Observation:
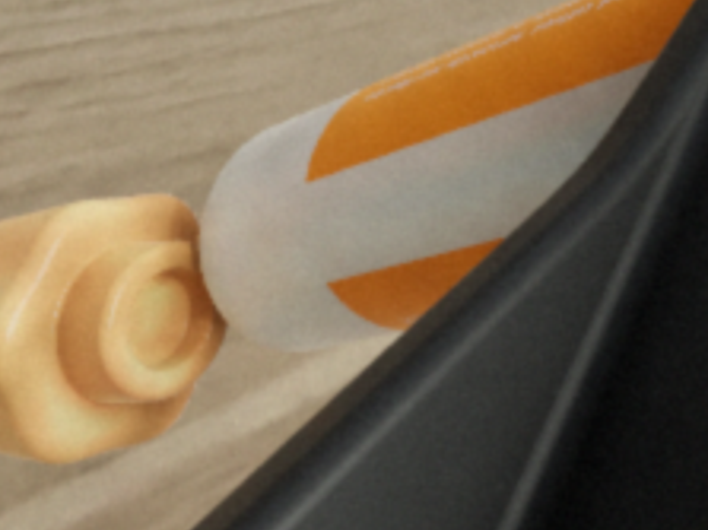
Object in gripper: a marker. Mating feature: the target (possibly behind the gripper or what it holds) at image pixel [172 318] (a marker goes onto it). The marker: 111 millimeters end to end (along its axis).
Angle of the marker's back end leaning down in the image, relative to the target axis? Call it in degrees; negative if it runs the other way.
-5

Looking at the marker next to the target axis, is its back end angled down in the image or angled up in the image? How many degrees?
up, 5°

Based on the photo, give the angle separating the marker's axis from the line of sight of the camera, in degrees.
28°

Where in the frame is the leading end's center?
[305, 231]

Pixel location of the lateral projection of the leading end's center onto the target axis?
[202, 317]

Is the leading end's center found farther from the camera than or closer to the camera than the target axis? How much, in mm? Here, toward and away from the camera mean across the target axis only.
farther, 9 mm

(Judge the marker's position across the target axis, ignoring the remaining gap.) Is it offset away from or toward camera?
Away

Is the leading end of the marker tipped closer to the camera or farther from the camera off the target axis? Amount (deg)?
farther, 12°

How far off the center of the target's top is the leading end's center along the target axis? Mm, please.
3 mm

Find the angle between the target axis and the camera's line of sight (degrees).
35°

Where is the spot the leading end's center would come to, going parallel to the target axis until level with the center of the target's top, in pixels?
[276, 234]

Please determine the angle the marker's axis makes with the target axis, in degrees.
14°
